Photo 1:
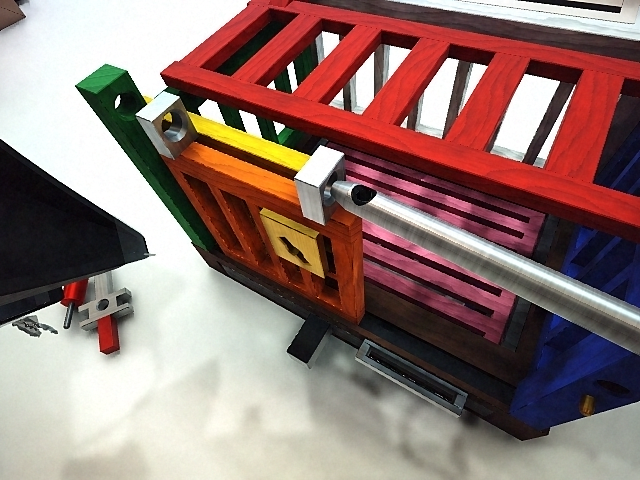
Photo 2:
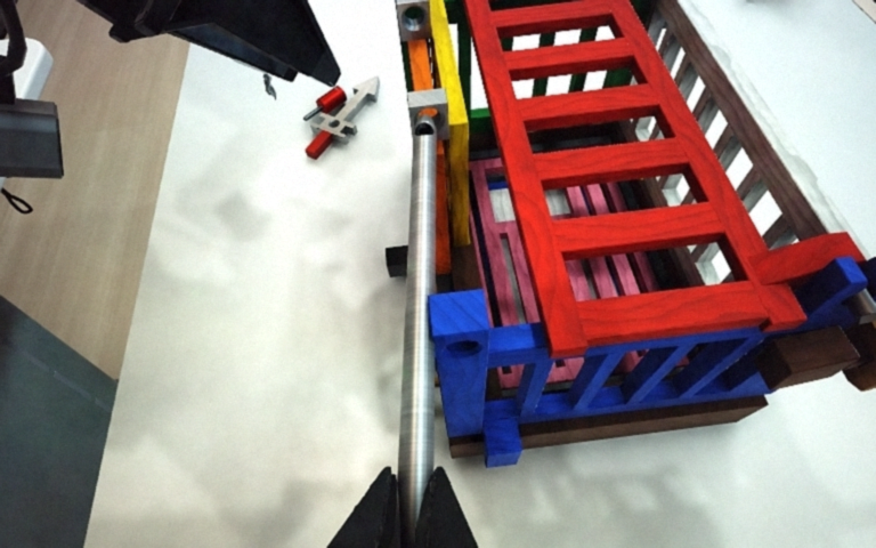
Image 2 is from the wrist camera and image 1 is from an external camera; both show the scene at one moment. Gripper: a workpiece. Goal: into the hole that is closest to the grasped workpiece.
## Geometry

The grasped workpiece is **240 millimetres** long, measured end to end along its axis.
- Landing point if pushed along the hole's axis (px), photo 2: (425, 116)

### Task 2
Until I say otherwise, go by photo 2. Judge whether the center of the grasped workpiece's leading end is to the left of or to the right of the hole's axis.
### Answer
Left

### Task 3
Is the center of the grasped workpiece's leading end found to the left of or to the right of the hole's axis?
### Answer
Left

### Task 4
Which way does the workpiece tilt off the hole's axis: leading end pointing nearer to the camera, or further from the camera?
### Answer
Further
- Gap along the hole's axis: 1 mm
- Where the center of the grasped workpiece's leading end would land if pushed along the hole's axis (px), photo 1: (330, 186)
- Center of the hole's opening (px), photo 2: (429, 120)
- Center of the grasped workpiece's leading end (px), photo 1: (334, 187)
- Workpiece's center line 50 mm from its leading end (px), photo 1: (520, 275)

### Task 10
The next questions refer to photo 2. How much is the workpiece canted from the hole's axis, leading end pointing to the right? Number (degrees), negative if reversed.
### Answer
6.1

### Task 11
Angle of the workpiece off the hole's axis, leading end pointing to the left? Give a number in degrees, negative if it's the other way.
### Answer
-6.1
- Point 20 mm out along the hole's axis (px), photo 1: (399, 212)
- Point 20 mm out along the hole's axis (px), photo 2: (435, 160)
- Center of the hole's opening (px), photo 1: (333, 187)
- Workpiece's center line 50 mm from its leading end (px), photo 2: (422, 228)
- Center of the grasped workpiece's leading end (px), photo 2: (425, 119)

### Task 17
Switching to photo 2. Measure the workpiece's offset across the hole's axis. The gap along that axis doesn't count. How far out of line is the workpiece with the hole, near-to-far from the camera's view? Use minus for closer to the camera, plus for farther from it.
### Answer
-2 mm

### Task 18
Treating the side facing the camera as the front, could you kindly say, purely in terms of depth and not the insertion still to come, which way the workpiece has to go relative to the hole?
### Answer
Toward the back
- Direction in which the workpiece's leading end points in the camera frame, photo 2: [0.00, -0.83, 0.56]

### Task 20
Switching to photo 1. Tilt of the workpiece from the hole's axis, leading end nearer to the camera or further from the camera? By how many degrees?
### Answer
Further, 5.7°

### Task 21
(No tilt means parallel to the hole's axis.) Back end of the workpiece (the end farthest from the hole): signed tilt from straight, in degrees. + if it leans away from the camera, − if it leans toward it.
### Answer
-5.7°
